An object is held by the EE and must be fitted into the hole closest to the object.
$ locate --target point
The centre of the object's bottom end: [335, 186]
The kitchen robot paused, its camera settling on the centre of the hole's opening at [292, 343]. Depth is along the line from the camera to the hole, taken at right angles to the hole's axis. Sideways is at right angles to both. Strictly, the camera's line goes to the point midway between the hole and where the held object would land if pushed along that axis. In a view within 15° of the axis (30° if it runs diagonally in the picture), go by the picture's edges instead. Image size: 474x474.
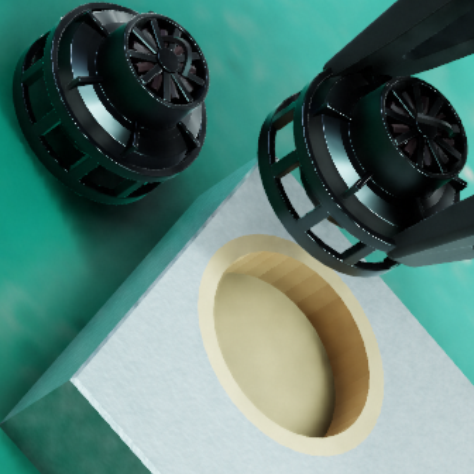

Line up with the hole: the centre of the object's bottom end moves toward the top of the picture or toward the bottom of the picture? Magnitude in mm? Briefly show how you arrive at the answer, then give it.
Leading end at [335, 186], hole at [292, 343]
Gap along the axis ≈ 20.6 mm
Pushed straight in, it lands at [267, 231]
Its miss has a component of 108.8 px toward the top of the picture
Scale that way ≈ 5.13 px/mm
Offset = 108.8 / 5.13 = 21.2 mm
Answer: Down, 21.2 mm
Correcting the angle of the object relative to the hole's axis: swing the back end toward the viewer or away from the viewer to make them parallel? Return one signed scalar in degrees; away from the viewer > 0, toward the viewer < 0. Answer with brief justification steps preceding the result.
If it were straight, the object would be seen about 51° from end-on
It's seen about 50° from end-on
Its back end leans 51 - 50 = 1° toward the viewer, so its leading end points away from the viewer
Answer: 1
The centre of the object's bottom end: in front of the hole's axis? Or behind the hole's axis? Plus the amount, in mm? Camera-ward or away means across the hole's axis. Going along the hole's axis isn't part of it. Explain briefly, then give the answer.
Leading end at [335, 186], hole at [292, 343]
Gap along the axis ≈ 20.6 mm
Pushed straight in, it lands at [267, 231]
Its miss has a component of 38.7 px away from the viewer
Scale that way ≈ 3.38 px/mm
Offset = 38.7 / 3.38 = 11.4 mm
Answer: Behind, 11.4 mm
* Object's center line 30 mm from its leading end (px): [439, 117]
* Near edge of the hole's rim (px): [235, 381]
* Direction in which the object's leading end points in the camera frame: [-0.57, 0.41, 0.71]
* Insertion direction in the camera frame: [-0.58, 0.41, 0.70]
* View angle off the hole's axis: 48 degrees
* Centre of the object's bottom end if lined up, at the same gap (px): [362, 301]
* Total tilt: 1 degree
